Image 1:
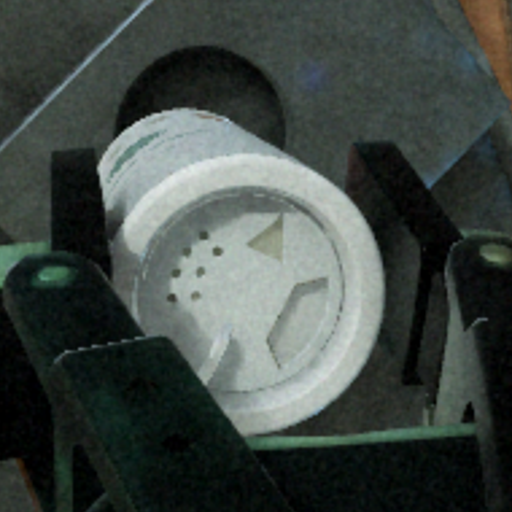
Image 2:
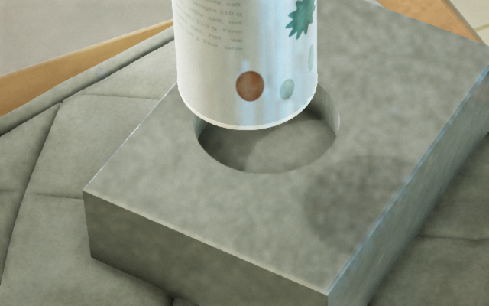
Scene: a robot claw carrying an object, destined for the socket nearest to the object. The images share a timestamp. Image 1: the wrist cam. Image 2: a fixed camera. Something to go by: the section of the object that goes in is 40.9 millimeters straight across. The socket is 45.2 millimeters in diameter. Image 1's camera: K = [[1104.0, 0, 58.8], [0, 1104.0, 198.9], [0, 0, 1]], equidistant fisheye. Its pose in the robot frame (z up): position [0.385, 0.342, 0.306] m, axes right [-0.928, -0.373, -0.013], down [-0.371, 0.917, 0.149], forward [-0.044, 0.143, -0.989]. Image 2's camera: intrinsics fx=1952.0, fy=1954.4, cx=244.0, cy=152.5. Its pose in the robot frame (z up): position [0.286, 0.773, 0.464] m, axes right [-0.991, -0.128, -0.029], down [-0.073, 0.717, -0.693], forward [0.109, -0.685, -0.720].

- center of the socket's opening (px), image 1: [205, 137]
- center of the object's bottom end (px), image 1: [184, 201]
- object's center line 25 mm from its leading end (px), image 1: [196, 223]
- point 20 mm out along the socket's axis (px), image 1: [216, 146]
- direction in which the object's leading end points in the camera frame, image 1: [0.01, -0.17, 0.99]
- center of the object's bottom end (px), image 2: [247, 81]
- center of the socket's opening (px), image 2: [266, 120]
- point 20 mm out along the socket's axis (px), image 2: [265, 73]
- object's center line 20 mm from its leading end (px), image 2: [245, 31]
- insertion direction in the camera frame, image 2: [0.03, 0.69, 0.72]
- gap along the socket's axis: 29.7 mm
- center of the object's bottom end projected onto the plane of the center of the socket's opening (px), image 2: [250, 151]
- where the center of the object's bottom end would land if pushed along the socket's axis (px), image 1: [172, 183]

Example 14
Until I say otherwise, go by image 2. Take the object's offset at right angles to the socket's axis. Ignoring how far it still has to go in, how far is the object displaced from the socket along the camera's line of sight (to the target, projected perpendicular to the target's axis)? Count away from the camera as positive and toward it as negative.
-12.9 mm

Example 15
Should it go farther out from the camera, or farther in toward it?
Farther out from the camera, 12.9 mm.

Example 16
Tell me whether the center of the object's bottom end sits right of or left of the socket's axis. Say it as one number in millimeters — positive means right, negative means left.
-5.3

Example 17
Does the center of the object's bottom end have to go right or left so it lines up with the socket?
right

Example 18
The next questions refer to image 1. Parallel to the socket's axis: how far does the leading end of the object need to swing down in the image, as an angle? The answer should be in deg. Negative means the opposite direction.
1.0

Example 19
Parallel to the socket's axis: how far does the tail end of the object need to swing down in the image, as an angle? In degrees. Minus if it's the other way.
-1.0

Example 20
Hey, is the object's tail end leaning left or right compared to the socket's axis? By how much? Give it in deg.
0.0 degrees
